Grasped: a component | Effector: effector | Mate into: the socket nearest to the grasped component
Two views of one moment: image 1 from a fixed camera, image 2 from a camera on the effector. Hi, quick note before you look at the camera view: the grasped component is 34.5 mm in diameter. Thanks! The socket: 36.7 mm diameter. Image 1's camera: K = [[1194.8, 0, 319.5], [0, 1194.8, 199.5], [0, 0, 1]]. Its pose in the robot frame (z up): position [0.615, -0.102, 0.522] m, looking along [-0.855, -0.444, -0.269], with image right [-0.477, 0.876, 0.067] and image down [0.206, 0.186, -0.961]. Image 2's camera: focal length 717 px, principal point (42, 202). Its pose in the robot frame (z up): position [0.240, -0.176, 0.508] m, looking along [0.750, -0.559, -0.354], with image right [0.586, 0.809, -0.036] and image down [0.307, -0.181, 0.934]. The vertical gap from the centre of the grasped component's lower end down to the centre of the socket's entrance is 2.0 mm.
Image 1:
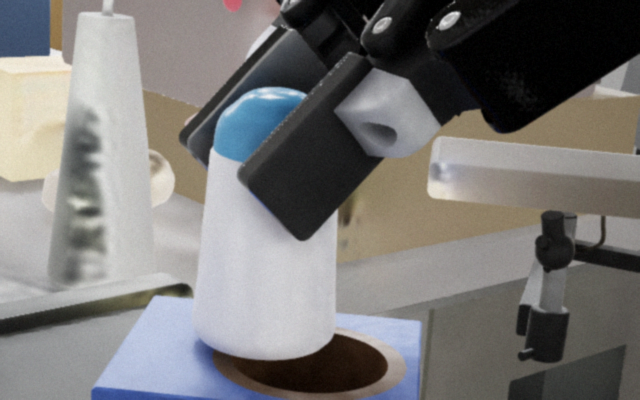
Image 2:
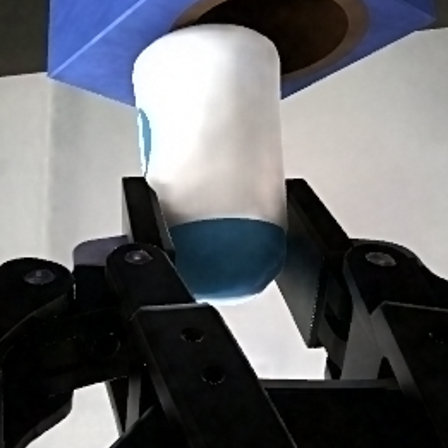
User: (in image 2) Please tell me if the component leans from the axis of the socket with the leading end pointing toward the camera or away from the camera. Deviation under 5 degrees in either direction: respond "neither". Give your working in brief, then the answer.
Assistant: If it were straight, the component would be seen about 58° from end-on
It's seen about 59° from end-on
Its back end leans 59 - 58 = 1° away from the camera, so its leading end points toward the camera
Final answer: neither
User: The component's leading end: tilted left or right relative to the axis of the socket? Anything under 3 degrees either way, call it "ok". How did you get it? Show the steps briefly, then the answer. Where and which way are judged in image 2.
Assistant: Leading end at (203, 59)
50 mm back along its center line: (219, 257)
If it were straight, that would be at (213, 257)
The difference has a component of 5.4 px right
At about 4.71 px/mm, that's 5.4 / 4.71 = 1.1 mm
Its back end leans asin(1.1 / 50) = 1° that way, so its leading end points left
Final answer: ok
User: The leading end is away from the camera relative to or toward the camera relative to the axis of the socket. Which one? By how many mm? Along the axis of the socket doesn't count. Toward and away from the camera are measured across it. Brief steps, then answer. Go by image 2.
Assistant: Image 2: leading end at (203, 59), socket at (264, 38)
Image 1: leading end at (262, 334), socket at (309, 359)
Let g be the gap along the axis, d the offset away from image 2's camera, and s the offset to the right in image 2
s ≈ -14.1 mm
In image 2 it looks 2.8 mm out along the axis: 0.84 g + 0.54 d + 0.03 s = 2.8
In image 1 it looks 5.2 mm out along the axis: 0.92 g - 0.27 d - 0.29 s = 5.2
Solving: g = 2.0 mm, d = 2.8 mm
Final answer: away, 2.8 mm
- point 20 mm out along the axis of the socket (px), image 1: (315, 278)
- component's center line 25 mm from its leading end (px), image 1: (269, 236)
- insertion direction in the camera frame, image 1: [-0.07, 0.96, 0.27]
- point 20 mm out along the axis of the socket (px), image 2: (270, 114)
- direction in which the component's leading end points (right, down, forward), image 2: [0.01, -0.94, 0.35]
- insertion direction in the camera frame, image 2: [0.04, -0.93, 0.35]
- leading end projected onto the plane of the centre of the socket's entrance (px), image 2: (203, 52)
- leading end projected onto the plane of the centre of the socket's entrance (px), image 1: (262, 342)
